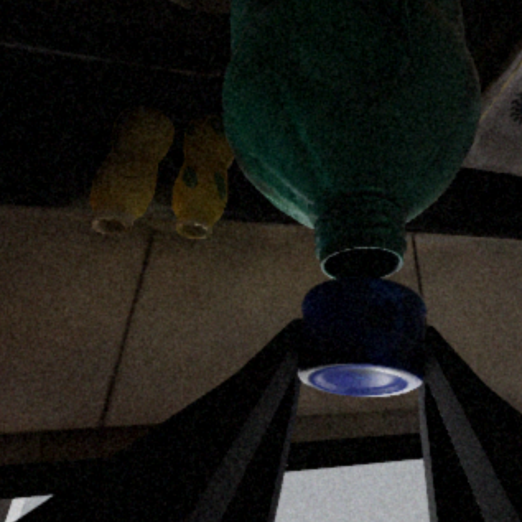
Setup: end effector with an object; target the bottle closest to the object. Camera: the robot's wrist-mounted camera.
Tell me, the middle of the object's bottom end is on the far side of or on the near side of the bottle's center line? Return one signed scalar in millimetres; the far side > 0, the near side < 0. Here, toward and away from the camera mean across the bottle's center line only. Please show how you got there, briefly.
Leading end at (364, 305), bottle at (362, 265)
Gap along the axis ≈ 16.1 mm
Pushed straight on, it lands at (361, 253)
Its miss has a component of 11.9 px to the near side
Scale that way ≈ 1.37 px/mm
Offset = 11.9 / 1.37 = 8.7 mm
So: -8.7
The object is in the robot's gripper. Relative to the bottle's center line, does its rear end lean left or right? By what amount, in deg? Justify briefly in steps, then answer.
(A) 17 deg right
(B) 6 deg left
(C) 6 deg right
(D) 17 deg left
Leading end at (364, 305)
20 mm back along its center line: (360, 380)
If it were straight, that would be at (369, 382)
The difference has a component of 8.5 px left
At about 3.97 px/mm, that's 8.5 / 3.97 = 2.1 mm
Its rear end leans asin(2.1 / 20) = 6° that way, so its leading end points right
So: B
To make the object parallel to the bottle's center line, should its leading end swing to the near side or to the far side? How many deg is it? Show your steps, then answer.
If it were straight, the object would be seen about 71° from end-on
It's seen about 66° from end-on
Its rear end leans 71 - 66 = 5° to the near side, so its leading end points to the far side
So: 5 deg to the near side
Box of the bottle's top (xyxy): [320, 246, 403, 282]
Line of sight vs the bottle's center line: 66 deg
